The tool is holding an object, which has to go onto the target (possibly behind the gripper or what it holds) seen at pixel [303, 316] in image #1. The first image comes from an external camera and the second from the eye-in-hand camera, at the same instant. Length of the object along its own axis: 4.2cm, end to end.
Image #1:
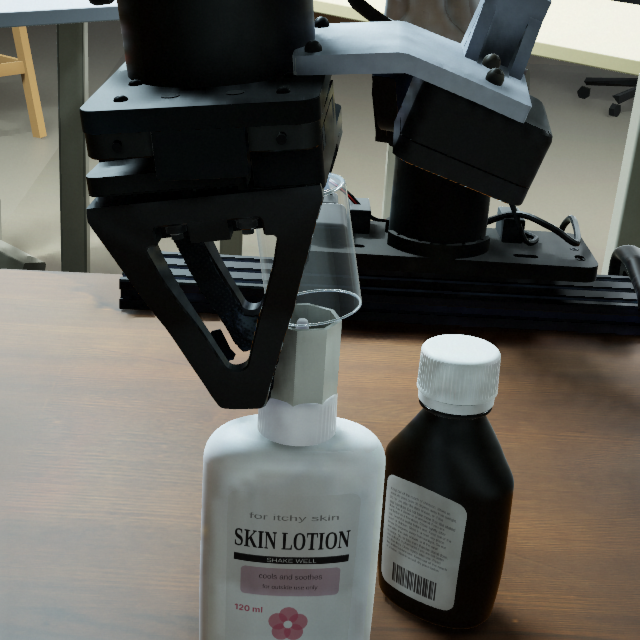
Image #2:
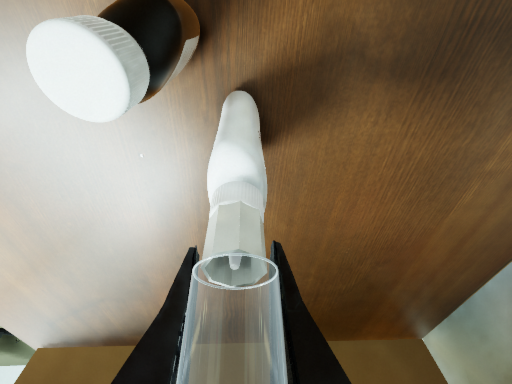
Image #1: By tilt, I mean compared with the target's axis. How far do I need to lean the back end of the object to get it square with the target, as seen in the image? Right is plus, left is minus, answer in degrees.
10.4°

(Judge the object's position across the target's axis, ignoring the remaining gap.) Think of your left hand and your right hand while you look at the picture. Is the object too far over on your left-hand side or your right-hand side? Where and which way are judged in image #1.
It's too far over on the right-hand side.

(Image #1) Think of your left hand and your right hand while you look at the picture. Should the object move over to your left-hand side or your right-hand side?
It should move over to the left-hand side.

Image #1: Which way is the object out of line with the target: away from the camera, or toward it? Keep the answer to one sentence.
It is out of line toward the camera.

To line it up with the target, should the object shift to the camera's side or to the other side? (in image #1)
the other side
